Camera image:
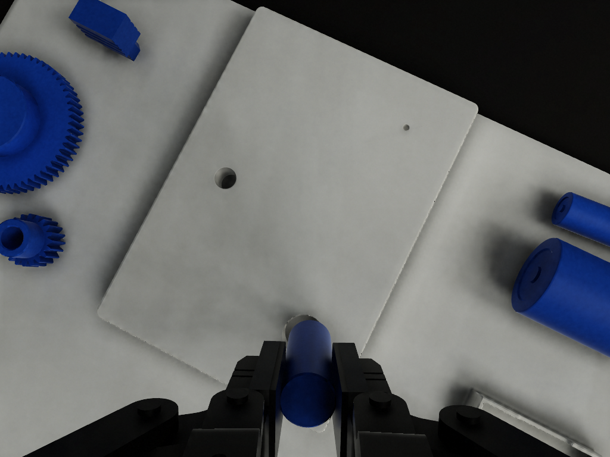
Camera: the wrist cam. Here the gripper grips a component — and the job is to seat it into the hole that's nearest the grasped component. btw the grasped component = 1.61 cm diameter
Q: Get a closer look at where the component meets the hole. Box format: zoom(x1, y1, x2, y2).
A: zoom(210, 240, 370, 400)
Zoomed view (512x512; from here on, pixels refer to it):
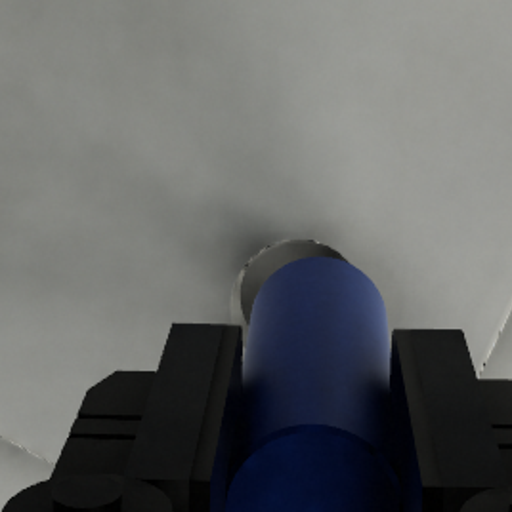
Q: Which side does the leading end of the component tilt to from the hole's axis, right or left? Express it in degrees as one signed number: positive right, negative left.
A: -1
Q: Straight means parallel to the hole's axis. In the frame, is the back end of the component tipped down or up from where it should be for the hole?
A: down
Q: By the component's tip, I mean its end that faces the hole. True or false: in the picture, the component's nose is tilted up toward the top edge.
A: True
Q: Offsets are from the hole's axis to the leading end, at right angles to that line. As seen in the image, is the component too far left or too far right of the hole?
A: Too far right
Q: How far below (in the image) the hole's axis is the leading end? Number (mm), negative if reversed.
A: 0.2
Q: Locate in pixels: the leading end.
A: (318, 321)
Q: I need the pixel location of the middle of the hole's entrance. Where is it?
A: (298, 307)
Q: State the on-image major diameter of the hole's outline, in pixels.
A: 136 px
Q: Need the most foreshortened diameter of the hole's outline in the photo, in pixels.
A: 132 px
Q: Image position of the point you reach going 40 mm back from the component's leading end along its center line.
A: (313, 469)
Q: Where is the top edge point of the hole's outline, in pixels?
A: (298, 239)
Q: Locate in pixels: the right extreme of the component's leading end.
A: (387, 321)
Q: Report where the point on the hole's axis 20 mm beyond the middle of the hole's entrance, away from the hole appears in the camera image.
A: (292, 328)
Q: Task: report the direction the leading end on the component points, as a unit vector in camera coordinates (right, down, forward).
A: [0.02, -0.11, 0.99]
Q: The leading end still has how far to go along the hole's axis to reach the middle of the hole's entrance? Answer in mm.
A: Can't tell exactly when looking along the axis: probably 0 to 21 mm. A look from the side would help.
